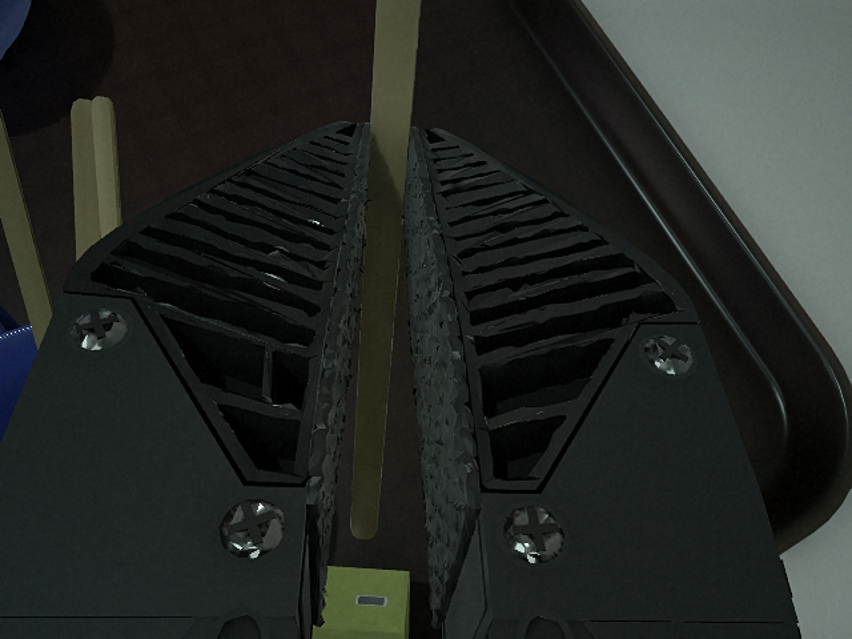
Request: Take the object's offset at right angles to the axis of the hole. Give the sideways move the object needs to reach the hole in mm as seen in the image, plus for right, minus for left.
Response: +1 mm

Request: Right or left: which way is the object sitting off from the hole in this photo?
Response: left

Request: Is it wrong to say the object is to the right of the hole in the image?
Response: Yes

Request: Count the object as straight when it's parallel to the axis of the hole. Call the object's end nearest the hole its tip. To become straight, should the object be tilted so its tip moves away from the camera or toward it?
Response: It should be tilted so its tip moves away from the camera.

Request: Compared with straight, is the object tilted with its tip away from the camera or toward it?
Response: It's tilted with its tip toward the camera.

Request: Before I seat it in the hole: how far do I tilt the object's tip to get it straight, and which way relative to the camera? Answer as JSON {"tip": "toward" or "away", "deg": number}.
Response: {"tip": "away", "deg": 5}

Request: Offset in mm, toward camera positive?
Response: 1 mm

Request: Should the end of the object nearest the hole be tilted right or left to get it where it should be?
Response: right

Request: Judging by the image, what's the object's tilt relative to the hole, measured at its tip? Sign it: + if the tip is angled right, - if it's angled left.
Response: -5°

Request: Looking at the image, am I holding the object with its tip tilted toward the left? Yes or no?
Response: Yes
